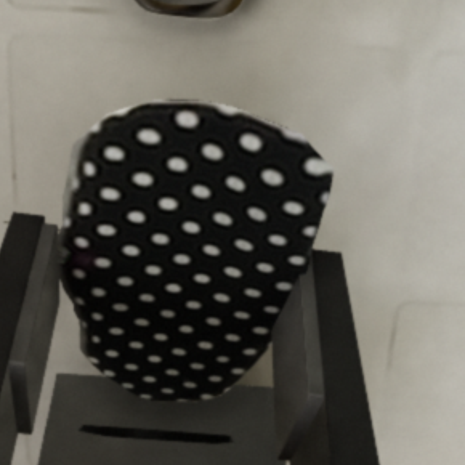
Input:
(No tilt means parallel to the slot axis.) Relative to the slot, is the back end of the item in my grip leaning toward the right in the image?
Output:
Yes
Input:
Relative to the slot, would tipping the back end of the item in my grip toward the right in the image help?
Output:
No
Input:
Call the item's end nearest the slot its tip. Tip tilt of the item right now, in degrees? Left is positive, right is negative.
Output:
+4°
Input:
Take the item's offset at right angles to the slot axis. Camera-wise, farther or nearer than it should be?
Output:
Farther
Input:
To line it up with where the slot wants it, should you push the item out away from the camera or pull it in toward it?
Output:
Pull in
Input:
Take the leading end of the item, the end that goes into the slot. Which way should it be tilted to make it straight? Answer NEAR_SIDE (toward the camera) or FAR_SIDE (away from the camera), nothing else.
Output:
NEAR_SIDE
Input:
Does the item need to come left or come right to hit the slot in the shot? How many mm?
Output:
Left, 1.3 mm
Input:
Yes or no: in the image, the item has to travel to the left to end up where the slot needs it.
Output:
Yes
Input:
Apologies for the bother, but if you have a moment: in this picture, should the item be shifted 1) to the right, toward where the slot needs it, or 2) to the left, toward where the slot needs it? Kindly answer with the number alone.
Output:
2
